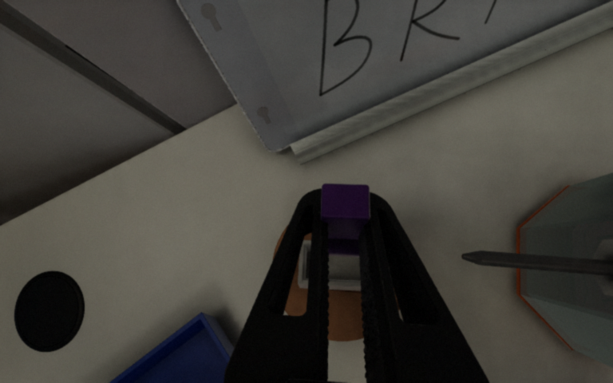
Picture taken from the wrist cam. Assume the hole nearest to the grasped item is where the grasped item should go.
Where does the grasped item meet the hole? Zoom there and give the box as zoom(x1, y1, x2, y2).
zoom(170, 123, 430, 383)
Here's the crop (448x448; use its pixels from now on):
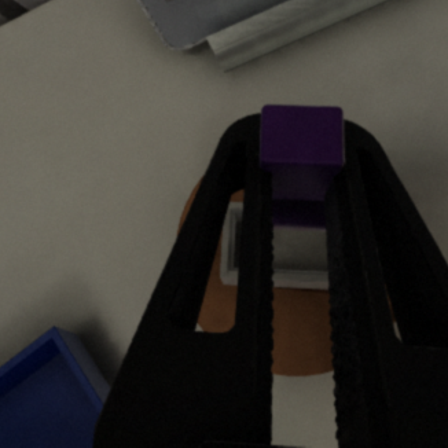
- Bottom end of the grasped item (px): (283, 250)
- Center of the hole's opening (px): (291, 251)
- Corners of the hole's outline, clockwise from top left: (236, 209), (352, 220), (347, 295), (230, 282)
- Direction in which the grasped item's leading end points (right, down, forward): [0.04, 0.38, 0.92]
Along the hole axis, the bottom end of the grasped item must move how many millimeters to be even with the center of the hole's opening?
Unclear from nearly end-on: probably 3 to 26 mm. A side view would settle it.
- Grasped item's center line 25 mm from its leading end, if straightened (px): (277, 255)
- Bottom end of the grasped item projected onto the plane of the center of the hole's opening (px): (285, 249)
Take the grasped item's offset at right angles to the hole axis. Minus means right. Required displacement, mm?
-2 mm
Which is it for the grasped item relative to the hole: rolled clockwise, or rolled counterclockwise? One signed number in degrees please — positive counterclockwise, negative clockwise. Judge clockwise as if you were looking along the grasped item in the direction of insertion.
4
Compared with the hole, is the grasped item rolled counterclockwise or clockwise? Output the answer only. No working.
Counterclockwise
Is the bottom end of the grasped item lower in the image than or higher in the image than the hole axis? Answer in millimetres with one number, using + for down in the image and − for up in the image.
-1
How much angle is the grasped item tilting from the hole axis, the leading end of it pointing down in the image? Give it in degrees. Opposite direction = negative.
13
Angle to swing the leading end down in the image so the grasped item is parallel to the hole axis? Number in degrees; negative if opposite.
-13
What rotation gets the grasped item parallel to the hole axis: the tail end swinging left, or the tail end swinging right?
Left
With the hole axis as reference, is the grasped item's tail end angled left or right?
Right
